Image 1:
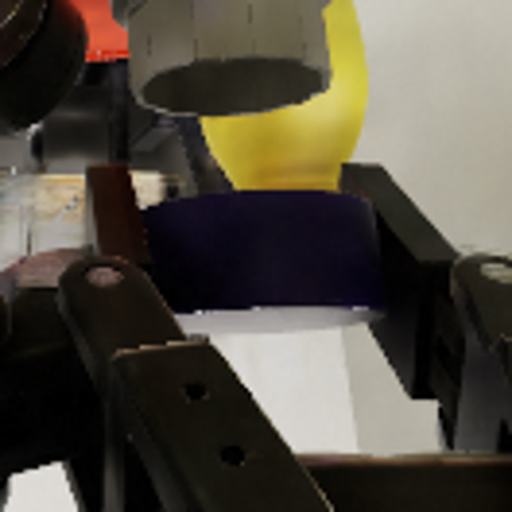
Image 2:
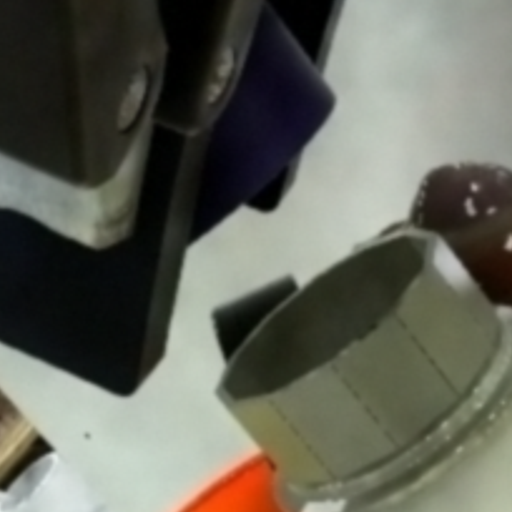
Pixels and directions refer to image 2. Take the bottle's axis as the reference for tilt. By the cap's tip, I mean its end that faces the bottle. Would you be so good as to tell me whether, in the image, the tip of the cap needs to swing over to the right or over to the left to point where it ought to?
It needs to swing 2° over to the right.

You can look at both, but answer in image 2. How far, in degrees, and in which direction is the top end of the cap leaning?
2° to the right

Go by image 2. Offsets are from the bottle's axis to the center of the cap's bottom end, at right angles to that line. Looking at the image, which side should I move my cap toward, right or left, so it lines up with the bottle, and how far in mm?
Right, 2.0 mm

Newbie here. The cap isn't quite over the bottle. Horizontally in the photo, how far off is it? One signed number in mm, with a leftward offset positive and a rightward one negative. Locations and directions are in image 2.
+2.0 mm
